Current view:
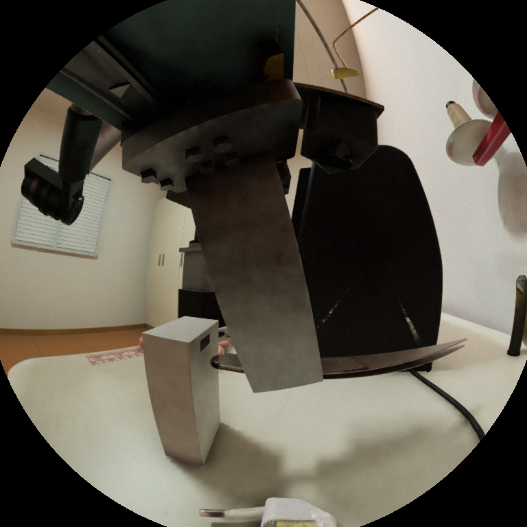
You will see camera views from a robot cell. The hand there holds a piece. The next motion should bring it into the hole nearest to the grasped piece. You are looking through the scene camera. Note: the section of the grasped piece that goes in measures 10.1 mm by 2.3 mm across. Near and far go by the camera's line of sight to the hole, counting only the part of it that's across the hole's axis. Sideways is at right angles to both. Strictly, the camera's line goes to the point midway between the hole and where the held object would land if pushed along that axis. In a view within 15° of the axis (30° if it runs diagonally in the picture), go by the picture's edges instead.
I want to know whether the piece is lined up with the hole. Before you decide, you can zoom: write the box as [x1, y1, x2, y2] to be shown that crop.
[160, 300, 260, 400]
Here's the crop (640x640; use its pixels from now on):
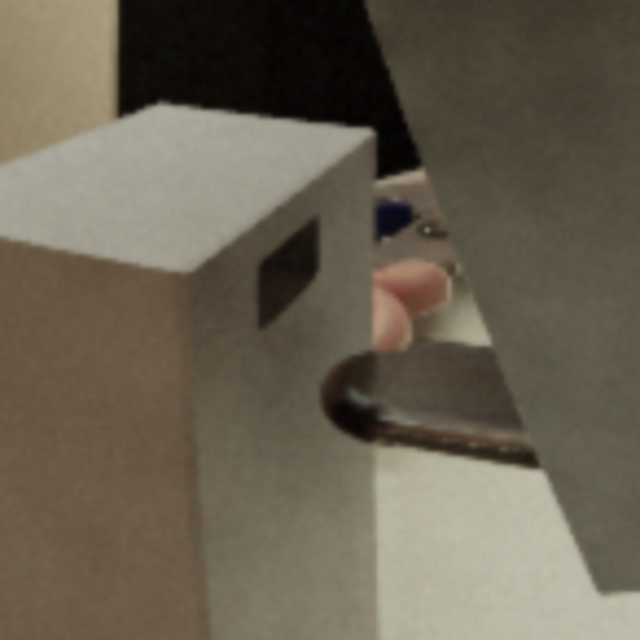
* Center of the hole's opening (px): (290, 271)
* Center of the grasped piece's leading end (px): (323, 379)
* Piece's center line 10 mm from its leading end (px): (480, 403)
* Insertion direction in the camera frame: [-1.00, -0.05, 0.04]
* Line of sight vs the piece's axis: 75 degrees
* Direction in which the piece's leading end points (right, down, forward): [-1.00, -0.07, 0.04]
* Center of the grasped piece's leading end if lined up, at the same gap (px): (328, 276)
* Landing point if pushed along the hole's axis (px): (285, 373)
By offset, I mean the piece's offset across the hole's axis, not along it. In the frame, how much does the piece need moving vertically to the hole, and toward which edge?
7 mm, toward the top edge
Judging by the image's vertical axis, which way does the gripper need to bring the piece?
Up
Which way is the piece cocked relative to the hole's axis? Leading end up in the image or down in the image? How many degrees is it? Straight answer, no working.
Up, 1 degree
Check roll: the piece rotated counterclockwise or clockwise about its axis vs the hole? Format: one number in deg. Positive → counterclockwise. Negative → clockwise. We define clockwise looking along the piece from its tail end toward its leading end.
12
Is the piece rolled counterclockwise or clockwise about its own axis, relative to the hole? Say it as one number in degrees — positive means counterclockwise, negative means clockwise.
12
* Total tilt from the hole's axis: 1 degree
